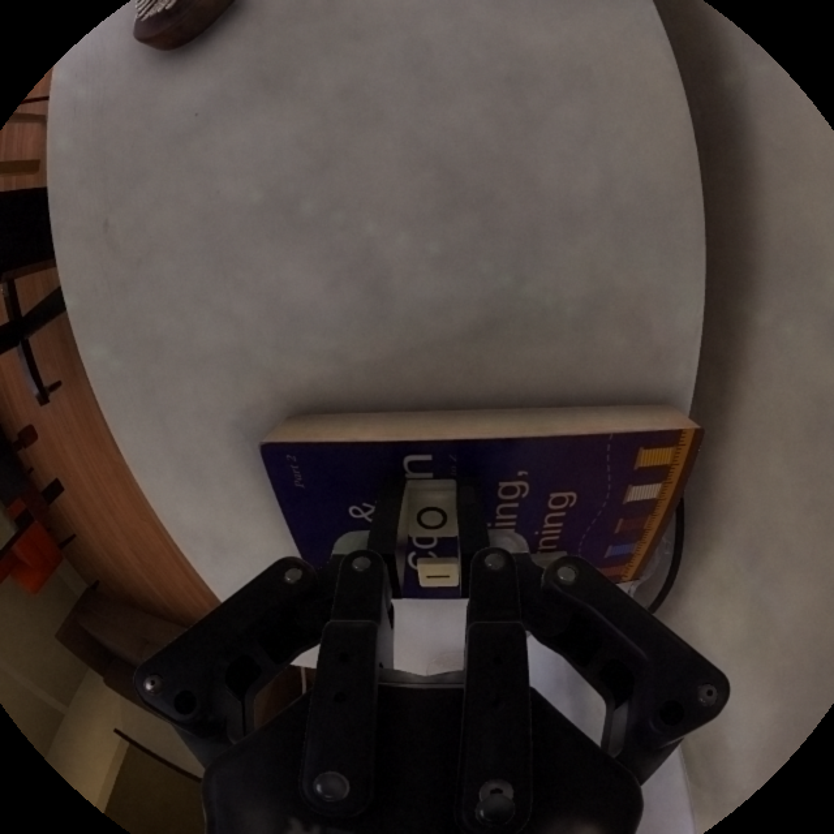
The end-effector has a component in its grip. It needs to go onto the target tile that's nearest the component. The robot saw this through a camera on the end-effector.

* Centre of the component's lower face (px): (432, 512)
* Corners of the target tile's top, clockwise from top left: (405, 486), (456, 485), (456, 522), (409, 522)
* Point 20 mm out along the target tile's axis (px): (429, 543)
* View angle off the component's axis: 34°
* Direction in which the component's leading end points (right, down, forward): [0.07, -0.31, 0.95]
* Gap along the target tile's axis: 1.9 mm
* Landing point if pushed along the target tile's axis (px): (432, 508)
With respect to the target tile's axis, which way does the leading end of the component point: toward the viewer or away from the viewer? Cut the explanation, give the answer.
Away
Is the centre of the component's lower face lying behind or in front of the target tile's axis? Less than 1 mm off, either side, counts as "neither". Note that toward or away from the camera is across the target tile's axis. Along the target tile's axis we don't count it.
Behind
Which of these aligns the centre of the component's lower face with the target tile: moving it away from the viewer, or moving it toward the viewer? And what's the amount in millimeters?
Toward, 2.0 mm
